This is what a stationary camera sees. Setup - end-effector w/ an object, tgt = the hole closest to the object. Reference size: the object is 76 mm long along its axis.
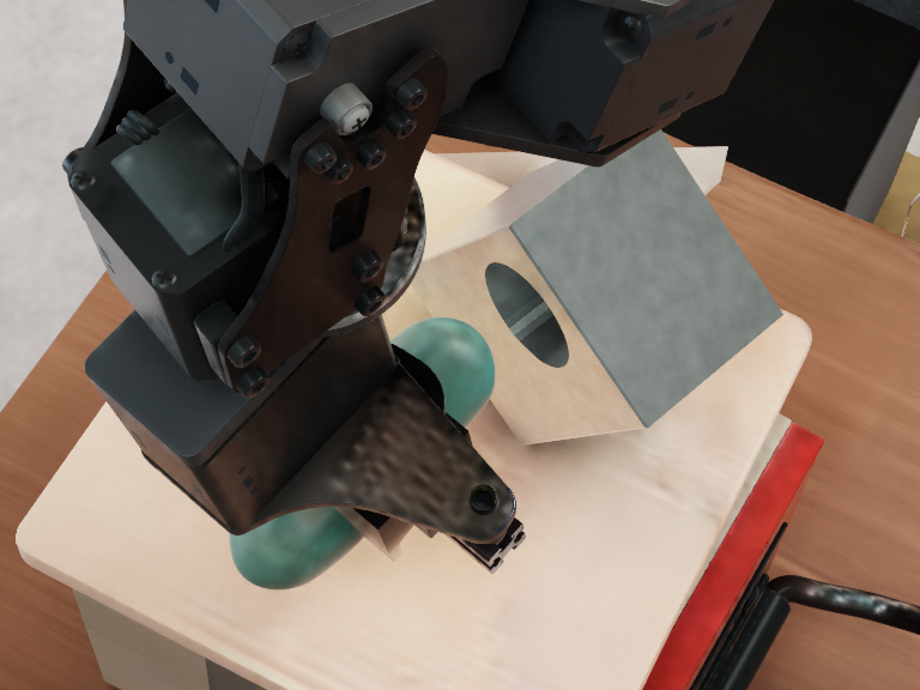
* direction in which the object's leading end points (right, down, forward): [0.68, -0.70, 0.20]
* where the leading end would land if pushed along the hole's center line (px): (515, 303)
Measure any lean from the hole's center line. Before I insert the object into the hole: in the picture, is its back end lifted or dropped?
Dropped
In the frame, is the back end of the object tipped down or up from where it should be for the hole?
down
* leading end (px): (478, 332)
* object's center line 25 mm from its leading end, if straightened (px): (395, 396)
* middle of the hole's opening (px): (526, 315)
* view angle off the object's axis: 78 deg
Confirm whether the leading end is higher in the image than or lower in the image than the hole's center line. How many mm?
3.7 mm higher
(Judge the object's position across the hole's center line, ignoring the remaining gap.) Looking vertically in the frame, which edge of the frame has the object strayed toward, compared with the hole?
The top edge
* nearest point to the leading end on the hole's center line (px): (489, 344)
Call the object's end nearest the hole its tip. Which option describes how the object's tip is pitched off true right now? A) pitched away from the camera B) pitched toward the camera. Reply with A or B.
B
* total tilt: 13 deg
